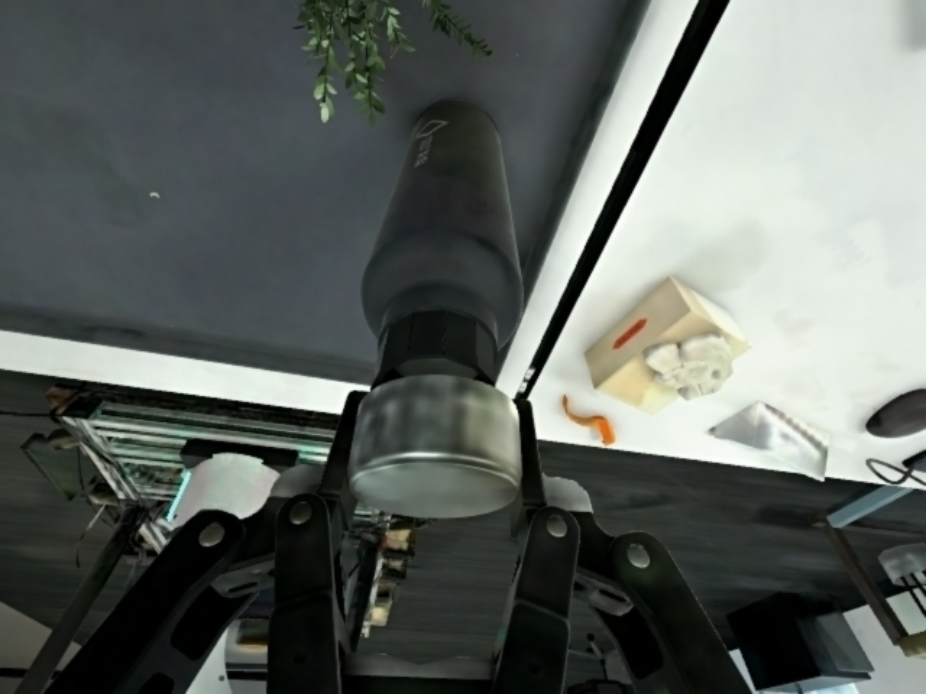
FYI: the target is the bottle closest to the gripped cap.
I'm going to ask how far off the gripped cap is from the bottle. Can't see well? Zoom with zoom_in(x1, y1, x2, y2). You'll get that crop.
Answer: zoom_in(280, 270, 570, 560)
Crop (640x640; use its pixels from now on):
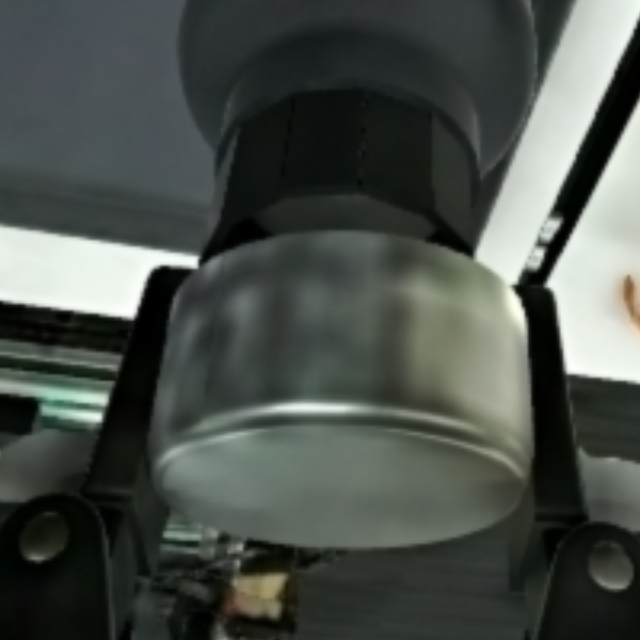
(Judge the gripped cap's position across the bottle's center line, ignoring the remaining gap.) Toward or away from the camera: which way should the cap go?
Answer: Away from the camera
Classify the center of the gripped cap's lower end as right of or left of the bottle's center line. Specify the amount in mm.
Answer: 2 mm right
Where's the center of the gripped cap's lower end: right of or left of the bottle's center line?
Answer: right
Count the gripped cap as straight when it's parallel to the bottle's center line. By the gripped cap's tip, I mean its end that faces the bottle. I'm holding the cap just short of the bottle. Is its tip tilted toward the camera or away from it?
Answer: Toward the camera.
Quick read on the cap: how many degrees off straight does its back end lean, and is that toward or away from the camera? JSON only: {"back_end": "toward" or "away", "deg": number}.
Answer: {"back_end": "away", "deg": 9}
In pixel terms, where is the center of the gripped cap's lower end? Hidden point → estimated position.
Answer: x=349, y=327
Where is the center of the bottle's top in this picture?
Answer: x=339, y=284
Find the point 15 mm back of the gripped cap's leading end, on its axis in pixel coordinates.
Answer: x=345, y=428
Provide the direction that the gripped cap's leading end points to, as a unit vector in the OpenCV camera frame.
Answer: [0.00, -0.79, 0.62]
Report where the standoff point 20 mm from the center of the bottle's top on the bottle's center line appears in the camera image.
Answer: x=330, y=393
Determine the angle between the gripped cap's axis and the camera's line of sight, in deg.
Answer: 62
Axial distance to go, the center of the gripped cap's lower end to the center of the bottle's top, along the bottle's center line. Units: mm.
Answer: 12 mm
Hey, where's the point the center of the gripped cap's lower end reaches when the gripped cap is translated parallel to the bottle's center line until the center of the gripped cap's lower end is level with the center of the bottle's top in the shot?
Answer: x=353, y=262
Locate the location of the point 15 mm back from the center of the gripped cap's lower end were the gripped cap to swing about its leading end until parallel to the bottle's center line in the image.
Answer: x=343, y=420
